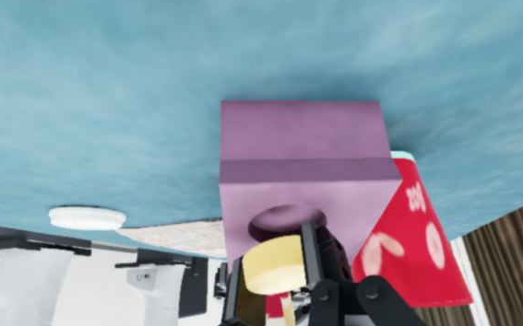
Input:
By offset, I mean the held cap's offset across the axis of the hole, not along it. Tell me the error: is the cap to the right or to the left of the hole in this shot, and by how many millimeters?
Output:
To the left, 7 millimeters
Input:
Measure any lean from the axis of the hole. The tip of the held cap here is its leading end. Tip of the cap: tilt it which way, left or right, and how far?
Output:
8° to the right
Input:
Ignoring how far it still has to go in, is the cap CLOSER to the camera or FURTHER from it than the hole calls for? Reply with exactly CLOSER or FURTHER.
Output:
FURTHER
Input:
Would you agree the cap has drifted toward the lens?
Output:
No
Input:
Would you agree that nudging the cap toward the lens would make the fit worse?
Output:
No
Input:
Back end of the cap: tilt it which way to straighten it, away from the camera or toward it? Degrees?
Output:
Toward the camera, 4°
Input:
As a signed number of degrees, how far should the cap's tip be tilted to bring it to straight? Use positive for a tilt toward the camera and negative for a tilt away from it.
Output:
-4°
